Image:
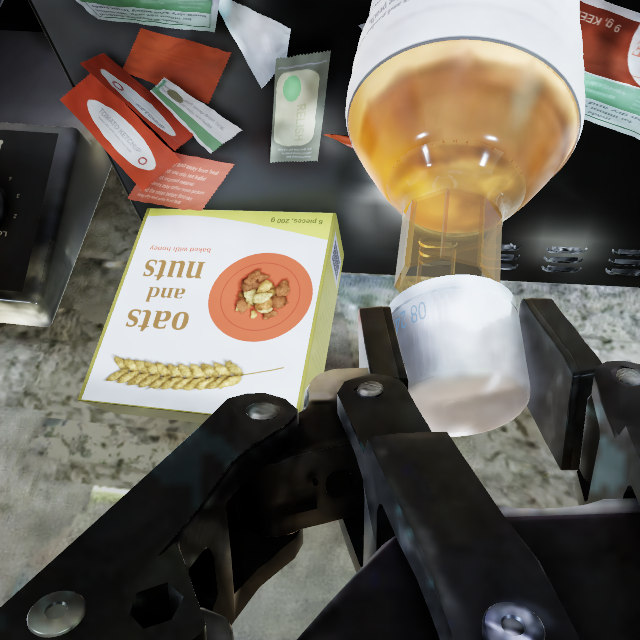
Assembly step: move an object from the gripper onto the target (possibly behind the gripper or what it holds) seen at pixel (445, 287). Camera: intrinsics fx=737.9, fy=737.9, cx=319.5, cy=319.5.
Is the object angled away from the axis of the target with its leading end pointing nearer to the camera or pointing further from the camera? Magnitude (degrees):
Further, 4°
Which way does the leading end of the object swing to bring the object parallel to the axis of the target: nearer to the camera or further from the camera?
Nearer
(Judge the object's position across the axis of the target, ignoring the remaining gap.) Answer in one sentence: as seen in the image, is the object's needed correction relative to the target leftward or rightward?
Its needed correction is leftward.
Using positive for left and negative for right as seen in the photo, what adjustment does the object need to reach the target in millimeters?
+1.3 mm
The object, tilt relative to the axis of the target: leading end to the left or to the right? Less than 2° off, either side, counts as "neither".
Left
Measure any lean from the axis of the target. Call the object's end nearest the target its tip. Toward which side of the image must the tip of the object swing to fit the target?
Right
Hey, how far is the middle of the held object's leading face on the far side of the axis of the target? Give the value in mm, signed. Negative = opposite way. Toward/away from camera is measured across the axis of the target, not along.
-3.9
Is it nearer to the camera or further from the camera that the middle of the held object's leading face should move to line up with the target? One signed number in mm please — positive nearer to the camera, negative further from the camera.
-3.9
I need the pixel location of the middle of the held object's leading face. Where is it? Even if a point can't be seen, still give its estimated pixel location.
(449, 316)
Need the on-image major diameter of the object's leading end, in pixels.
133 px
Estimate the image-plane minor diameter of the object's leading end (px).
75 px
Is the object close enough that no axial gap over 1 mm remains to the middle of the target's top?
No
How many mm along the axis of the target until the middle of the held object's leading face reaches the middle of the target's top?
10.7 mm
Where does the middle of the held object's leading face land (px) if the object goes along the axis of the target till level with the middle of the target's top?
(451, 278)
